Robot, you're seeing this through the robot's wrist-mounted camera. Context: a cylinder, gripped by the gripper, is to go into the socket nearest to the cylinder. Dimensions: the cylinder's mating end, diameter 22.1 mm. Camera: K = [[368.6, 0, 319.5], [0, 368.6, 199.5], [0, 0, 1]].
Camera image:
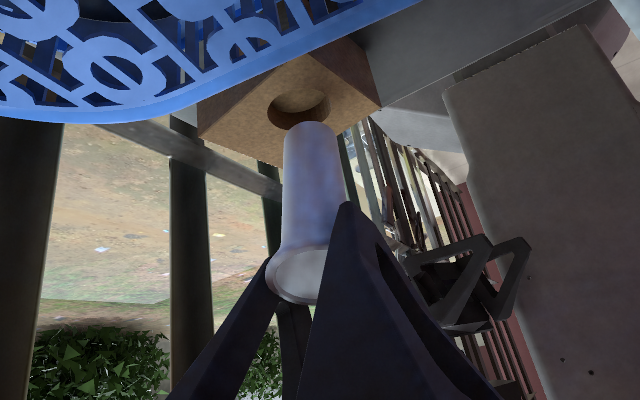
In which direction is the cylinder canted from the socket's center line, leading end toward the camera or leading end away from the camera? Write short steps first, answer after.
If it were straight, the cylinder would be seen about 57° from end-on
It's seen about 36° from end-on
Its rear end leans 57 - 36 = 21° toward the camera, so its leading end points away from the camera
Answer: Away

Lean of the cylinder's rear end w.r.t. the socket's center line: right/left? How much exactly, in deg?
Left, 4°

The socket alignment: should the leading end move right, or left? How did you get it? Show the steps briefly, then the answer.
Leading end at [310, 143], socket at [299, 111]
Gap along the axis ≈ 17.2 mm
Pushed straight in, it lands at [304, 110]
Its miss has a component of 4.7 px right
Scale that way ≈ 2.31 px/mm
Offset = 4.7 / 2.31 = 2.0 mm
Answer: Left

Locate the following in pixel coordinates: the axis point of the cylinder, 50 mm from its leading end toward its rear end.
[316, 235]

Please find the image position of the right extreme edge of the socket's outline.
[331, 105]

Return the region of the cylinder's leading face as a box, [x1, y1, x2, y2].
[283, 120, 336, 163]

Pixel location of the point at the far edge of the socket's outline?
[303, 130]

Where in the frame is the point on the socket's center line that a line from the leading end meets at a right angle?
[305, 144]

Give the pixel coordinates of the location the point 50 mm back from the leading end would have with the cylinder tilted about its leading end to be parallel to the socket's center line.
[332, 259]
